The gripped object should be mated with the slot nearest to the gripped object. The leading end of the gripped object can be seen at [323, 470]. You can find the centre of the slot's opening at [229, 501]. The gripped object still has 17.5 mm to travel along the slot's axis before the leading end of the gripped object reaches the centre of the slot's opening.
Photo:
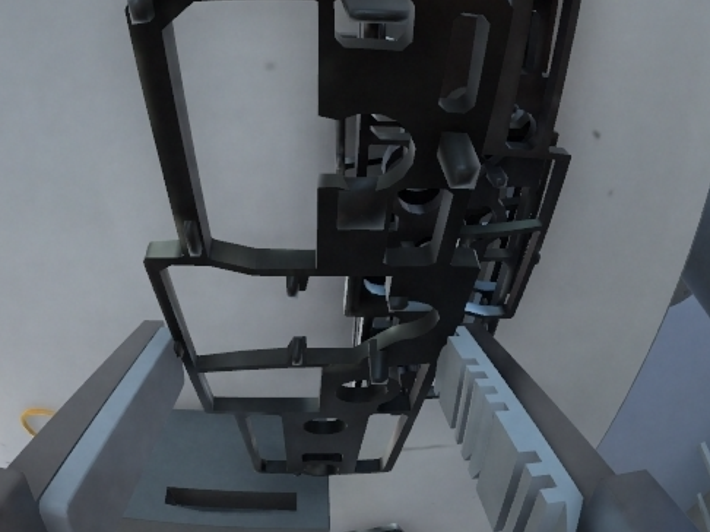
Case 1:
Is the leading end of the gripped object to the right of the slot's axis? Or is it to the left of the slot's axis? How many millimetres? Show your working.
Leading end at [323, 470], slot at [229, 501]
Gap along the axis ≈ 17.5 mm
Pushed straight in, it lands at [320, 494]
Its miss has a component of 91.2 px to the right
Scale that way ≈ 3.17 px/mm
Offset = 91.2 / 3.17 = 28.8 mm
=> 28.8 mm right

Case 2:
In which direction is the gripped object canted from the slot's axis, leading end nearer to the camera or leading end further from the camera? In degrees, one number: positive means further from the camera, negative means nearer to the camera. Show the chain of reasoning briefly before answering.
Leading end at [323, 470]
50 mm back along its center line: [329, 393]
If it were straight, that would be at [333, 360]
The difference has a component of 30.9 px nearer to the camera
At about 4.01 px/mm, that's 30.9 / 4.01 = 7.7 mm
Its back end leans asin(7.7 / 50) = 9° that way, so its leading end points further from the camera
=> 9

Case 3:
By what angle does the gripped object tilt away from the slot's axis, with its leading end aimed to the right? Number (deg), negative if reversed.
2
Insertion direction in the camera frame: [0.00, 0.74, 0.68]
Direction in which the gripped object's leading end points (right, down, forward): [0.03, 0.62, 0.78]
